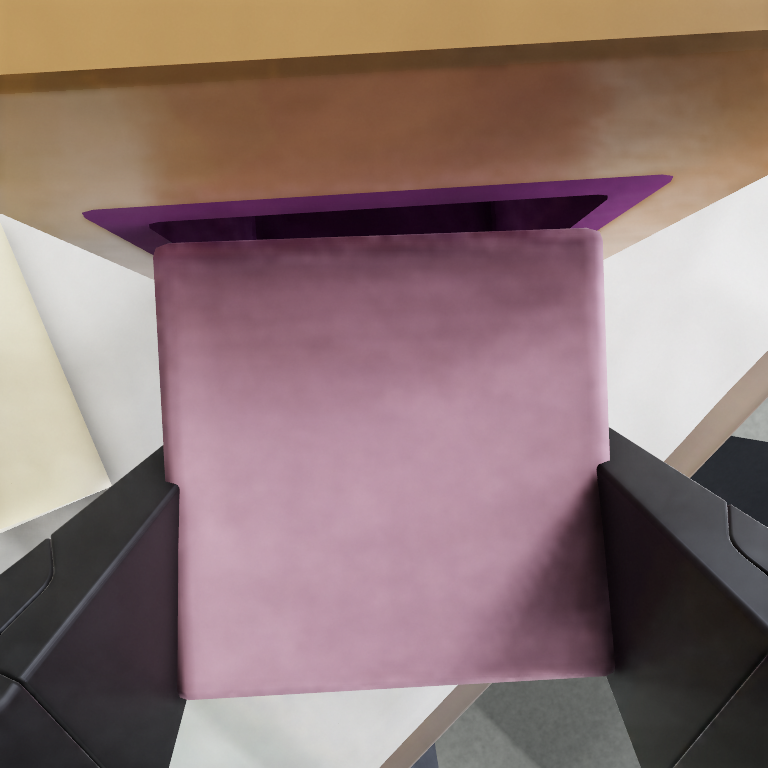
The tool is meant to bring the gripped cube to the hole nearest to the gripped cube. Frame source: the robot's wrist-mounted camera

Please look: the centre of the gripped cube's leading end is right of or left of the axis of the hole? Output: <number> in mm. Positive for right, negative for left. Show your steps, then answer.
Leading end at (377, 276), hole at (379, 263)
Gap along the axis ≈ 2.7 mm
Pushed straight in, it lands at (376, 263)
Its miss has a component of 2.5 px left
Scale that way ≈ 5.09 px/mm
Offset = 2.5 / 5.09 = 0.5 mm
Answer: -0.5
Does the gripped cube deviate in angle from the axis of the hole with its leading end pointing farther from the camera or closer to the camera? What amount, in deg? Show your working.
If it were straight, the gripped cube would be seen about 78° from end-on
It's seen about 79° from end-on
Its rear end leans 79 - 78 = 1° farther from the camera, so its leading end points closer to the camera
Answer: closer, 1°
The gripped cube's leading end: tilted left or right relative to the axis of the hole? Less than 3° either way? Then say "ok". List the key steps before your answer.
Leading end at (377, 276)
50 mm back along its center line: (388, 529)
If it were straight, that would be at (394, 530)
The difference has a component of 6.0 px left
At about 5.05 px/mm, that's 6.0 / 5.05 = 1.2 mm
Its rear end leans asin(1.2 / 50) = 1° that way, so its leading end points right
Answer: ok
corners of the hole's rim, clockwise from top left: (141, 223), (615, 193), (497, 284), (258, 299)
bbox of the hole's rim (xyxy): [141, 193, 615, 299]
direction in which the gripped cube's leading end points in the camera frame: [-0.04, -1.00, -0.03]
